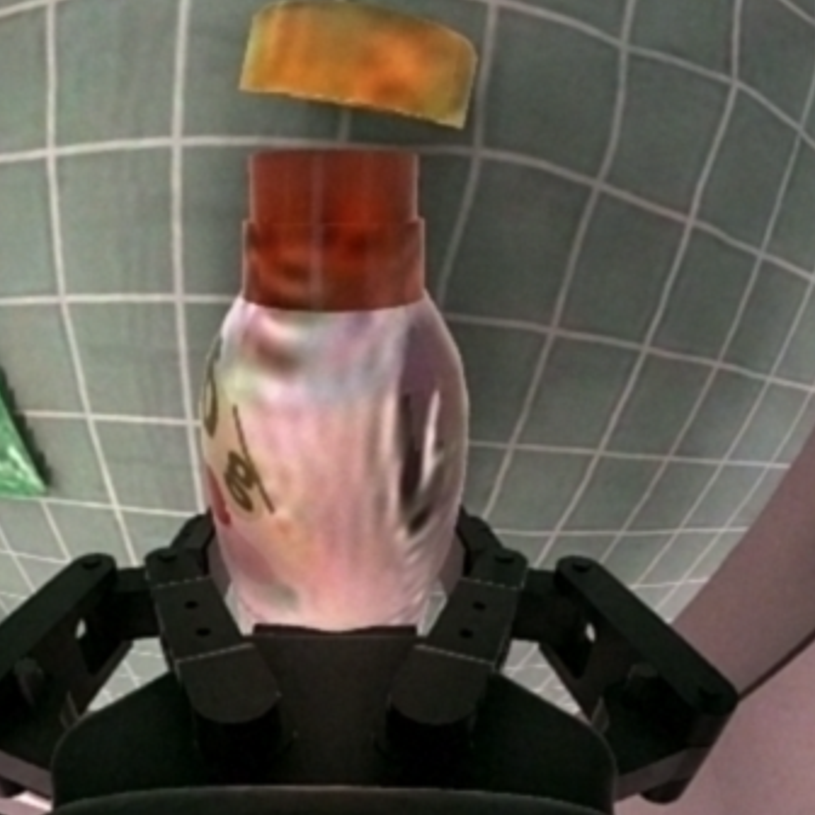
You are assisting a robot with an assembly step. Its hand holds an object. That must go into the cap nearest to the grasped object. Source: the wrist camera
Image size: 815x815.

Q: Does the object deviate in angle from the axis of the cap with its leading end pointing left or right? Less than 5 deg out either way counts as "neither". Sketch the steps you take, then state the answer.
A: Leading end at x=333, y=151
50 mm back along its center line: x=335, y=370
If it were straight, that would be at x=300, y=356
The difference has a component of 36.6 px right
At about 4.16 px/mm, that's 36.6 / 4.16 = 8.8 mm
Its rear end leans asin(8.8 / 50) = 10° that way, so its leading end points left
Answer: left
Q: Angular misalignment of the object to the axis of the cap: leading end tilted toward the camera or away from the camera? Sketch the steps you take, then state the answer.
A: If it were straight, the object would be seen about 94° from end-on
It's seen about 86° from end-on
Its rear end leans 94 - 86 = 8° toward the camera, so its leading end points away from the camera
Answer: away
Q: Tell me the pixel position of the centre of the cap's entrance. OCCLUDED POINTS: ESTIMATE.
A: x=351, y=102
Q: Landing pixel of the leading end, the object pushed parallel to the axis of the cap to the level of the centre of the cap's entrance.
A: x=342, y=102
